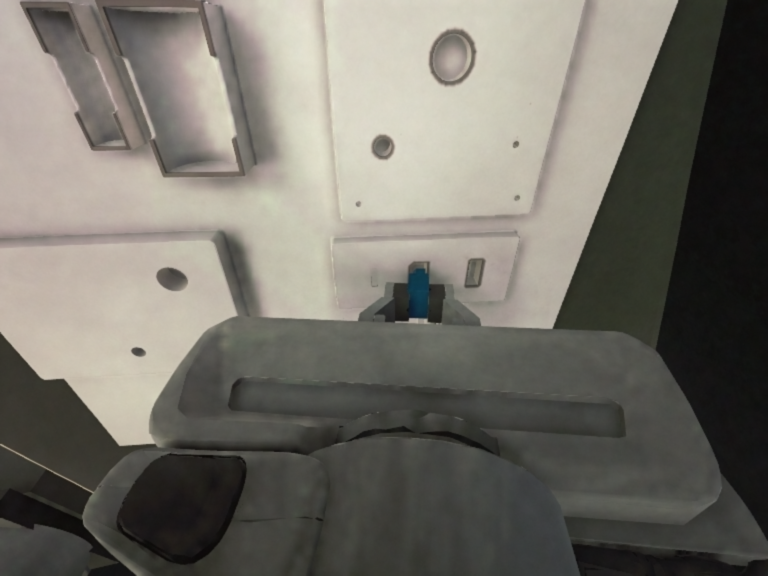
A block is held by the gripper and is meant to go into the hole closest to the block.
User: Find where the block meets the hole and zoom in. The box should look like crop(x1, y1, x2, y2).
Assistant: crop(380, 220, 480, 320)
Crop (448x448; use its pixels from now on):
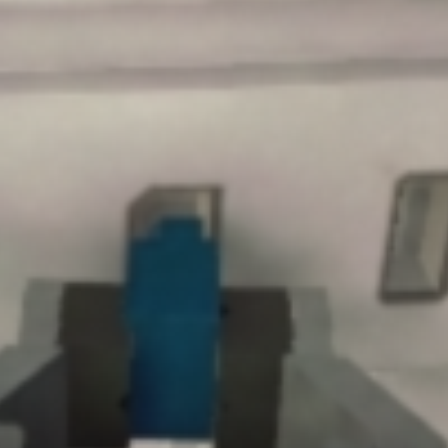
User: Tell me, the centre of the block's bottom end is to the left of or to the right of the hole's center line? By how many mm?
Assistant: right, 0.1 mm
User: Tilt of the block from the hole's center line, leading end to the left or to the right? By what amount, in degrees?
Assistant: right, 10 degrees
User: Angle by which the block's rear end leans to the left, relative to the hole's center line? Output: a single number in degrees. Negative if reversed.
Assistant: 10
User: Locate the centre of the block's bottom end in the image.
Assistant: (175, 265)
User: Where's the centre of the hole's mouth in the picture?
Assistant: (170, 251)
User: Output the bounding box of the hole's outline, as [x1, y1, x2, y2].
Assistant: [130, 192, 212, 307]
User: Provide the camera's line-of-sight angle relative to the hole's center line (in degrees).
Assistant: 35 degrees
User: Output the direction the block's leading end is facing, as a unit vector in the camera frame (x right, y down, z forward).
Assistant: [0.10, -0.59, 0.80]
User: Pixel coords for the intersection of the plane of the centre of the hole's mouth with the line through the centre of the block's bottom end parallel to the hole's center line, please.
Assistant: (171, 252)
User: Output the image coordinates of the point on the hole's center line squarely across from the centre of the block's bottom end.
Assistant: (174, 265)
